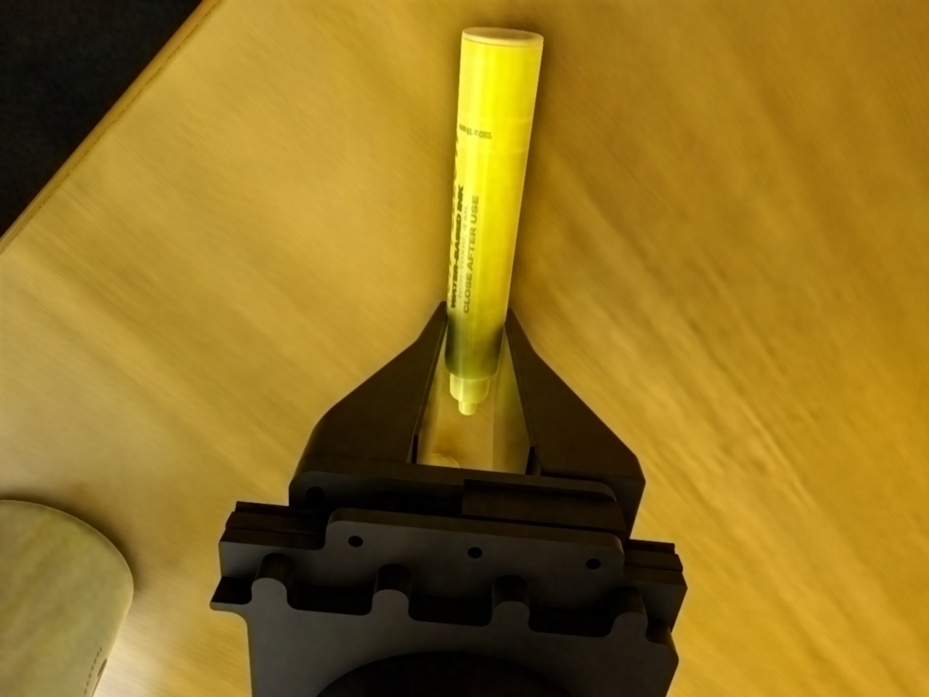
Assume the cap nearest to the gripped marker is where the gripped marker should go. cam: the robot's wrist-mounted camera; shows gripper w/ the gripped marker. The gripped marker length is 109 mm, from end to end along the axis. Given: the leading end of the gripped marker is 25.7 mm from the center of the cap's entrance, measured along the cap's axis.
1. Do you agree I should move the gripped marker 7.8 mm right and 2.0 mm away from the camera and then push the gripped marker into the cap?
Not yet. That move goes the wrong way. Shift the gripped marker 7.8 mm left and 2.0 mm away from the camera. Then slide it straight in.
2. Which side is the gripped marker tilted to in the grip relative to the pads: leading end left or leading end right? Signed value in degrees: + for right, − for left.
2
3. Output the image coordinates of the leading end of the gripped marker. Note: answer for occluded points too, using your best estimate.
(466, 414)
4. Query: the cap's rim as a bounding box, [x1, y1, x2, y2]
[418, 456, 456, 482]
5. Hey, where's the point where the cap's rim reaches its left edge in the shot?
(418, 466)
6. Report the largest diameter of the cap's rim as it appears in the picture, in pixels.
37 px
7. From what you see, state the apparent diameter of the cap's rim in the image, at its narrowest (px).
26 px
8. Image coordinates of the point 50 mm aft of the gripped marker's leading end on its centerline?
(479, 271)
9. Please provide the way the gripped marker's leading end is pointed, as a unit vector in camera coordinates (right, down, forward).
[-0.07, 0.84, 0.54]
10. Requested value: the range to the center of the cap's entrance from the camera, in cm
22.3 cm
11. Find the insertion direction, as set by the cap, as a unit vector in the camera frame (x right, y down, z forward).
[-0.09, 0.84, 0.53]
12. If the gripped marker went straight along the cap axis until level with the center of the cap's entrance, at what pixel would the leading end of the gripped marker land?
(459, 475)
